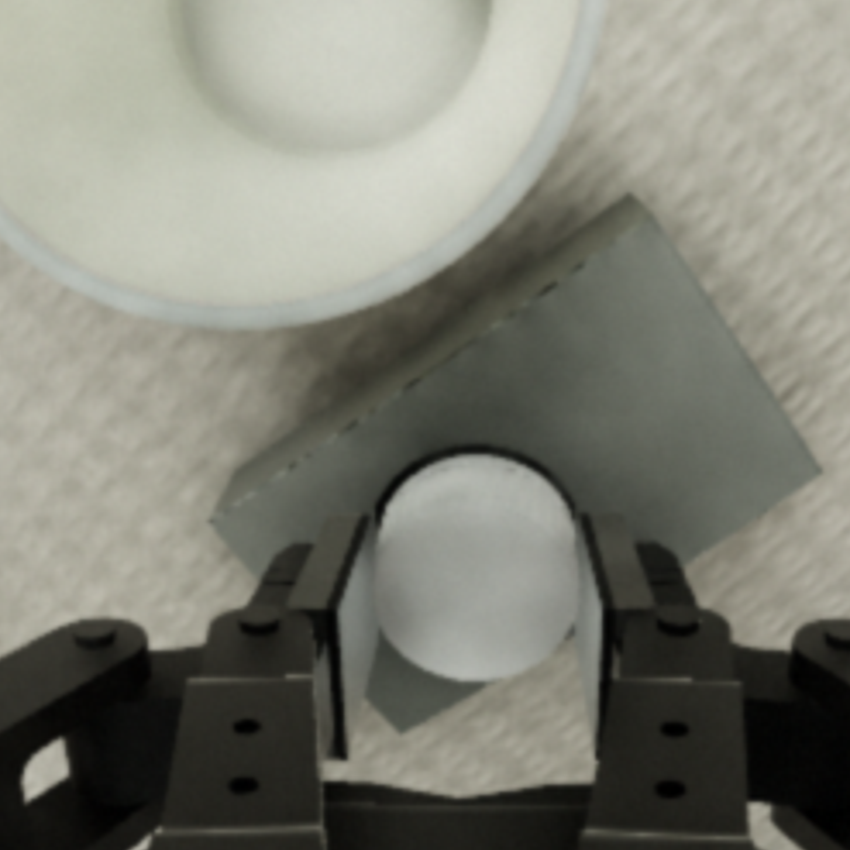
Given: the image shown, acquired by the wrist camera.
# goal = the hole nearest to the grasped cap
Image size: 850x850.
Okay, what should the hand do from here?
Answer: It's lined up and straight, so slide it straight in.
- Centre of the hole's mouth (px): (475, 542)
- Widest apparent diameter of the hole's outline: 212 px
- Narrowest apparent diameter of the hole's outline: 186 px
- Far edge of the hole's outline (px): (475, 631)
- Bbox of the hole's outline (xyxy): [369, 445, 581, 631]
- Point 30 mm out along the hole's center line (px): (475, 640)
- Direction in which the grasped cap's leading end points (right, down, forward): [0.04, -0.19, 0.98]
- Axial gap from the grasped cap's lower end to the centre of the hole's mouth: 1.3 mm
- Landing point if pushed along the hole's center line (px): (477, 541)
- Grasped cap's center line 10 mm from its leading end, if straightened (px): (477, 574)
